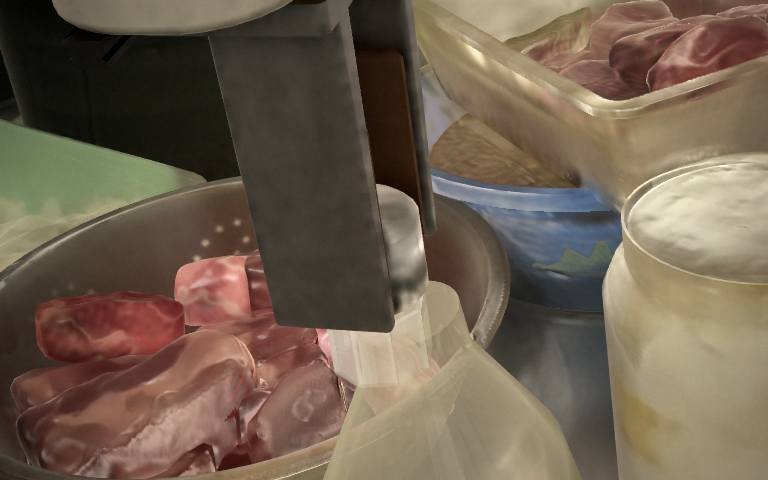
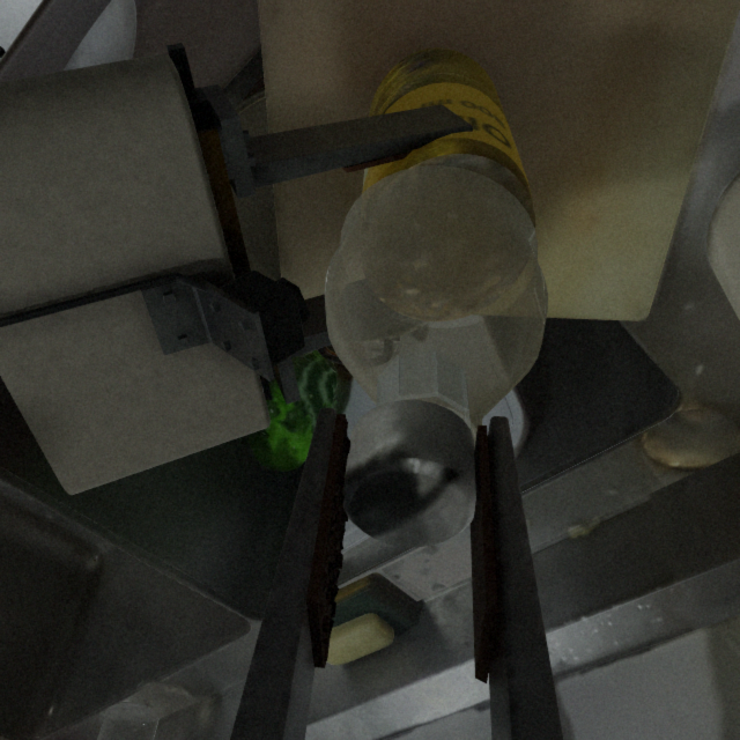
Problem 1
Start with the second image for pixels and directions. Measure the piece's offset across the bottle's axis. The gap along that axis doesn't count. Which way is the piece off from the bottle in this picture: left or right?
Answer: left
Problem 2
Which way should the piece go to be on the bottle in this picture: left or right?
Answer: right
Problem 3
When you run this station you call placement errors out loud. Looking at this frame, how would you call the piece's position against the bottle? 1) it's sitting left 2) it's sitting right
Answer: 1
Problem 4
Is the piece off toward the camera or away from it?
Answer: toward
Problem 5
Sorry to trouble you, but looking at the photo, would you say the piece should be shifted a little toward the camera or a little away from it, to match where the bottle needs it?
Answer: away
